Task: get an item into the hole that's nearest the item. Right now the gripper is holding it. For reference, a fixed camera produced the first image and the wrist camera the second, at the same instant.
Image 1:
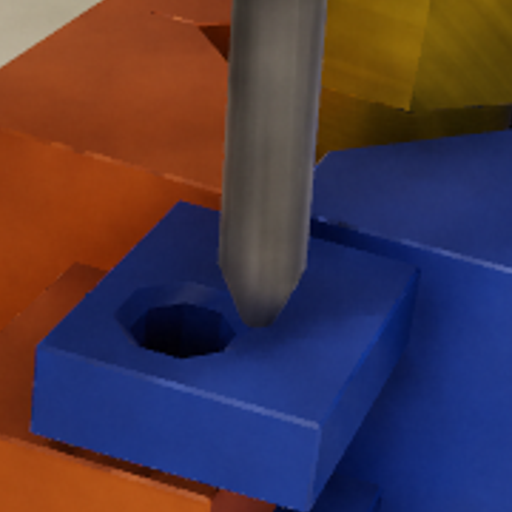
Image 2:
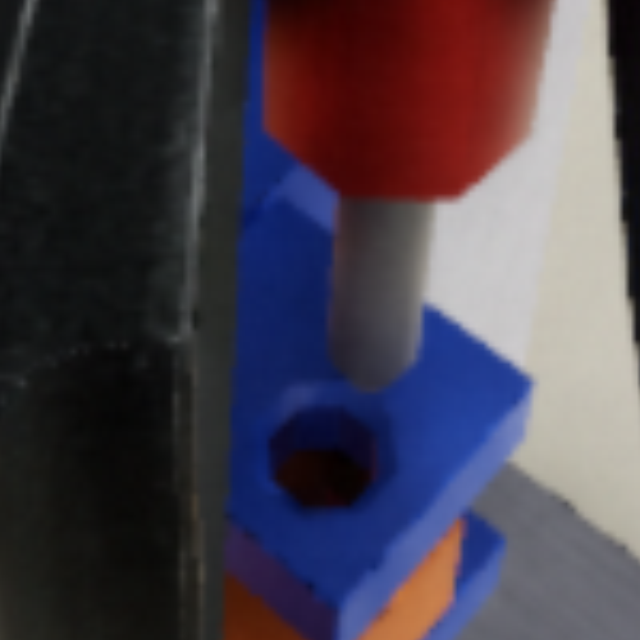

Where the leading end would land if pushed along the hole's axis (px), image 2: (368, 386)
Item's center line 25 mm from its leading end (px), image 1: (278, 23)
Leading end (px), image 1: (258, 320)
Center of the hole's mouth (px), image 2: (324, 447)
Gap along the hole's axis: 1.2 mm
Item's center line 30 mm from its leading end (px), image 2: (392, 128)
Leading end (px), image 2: (369, 377)
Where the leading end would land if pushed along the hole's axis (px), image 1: (256, 333)

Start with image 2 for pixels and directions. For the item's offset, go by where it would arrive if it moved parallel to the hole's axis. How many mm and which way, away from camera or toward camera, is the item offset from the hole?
4.9 mm away from the camera.

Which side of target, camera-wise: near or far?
Far.
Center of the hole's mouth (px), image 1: (184, 318)

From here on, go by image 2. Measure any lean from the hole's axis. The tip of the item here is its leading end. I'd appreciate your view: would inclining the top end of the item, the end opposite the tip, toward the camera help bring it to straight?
No

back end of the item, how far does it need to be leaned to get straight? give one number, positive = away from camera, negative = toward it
+3°
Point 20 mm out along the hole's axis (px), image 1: (210, 84)
